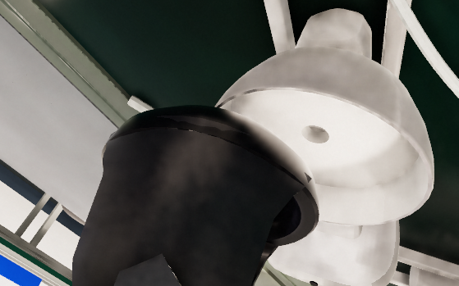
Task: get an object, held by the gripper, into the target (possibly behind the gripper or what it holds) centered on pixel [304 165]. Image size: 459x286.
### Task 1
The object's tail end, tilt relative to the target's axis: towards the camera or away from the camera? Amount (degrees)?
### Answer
Towards, 1°
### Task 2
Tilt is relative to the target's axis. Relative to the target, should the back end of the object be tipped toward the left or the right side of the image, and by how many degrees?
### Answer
Toward the left side, 7 degrees
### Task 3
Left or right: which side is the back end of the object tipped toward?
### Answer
Right
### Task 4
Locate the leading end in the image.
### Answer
(216, 156)
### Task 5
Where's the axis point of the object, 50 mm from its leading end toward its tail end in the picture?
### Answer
(178, 275)
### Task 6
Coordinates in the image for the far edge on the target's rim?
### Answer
(279, 206)
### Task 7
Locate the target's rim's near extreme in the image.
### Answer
(345, 98)
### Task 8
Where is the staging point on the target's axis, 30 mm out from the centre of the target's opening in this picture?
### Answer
(285, 229)
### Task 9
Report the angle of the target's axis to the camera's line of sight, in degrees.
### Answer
56°
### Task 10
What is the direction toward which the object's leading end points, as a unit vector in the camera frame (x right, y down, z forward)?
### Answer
[0.29, -0.76, 0.58]
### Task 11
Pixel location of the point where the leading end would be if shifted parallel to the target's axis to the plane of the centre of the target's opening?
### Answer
(226, 136)
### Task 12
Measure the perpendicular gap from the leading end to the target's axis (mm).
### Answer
35.0 mm
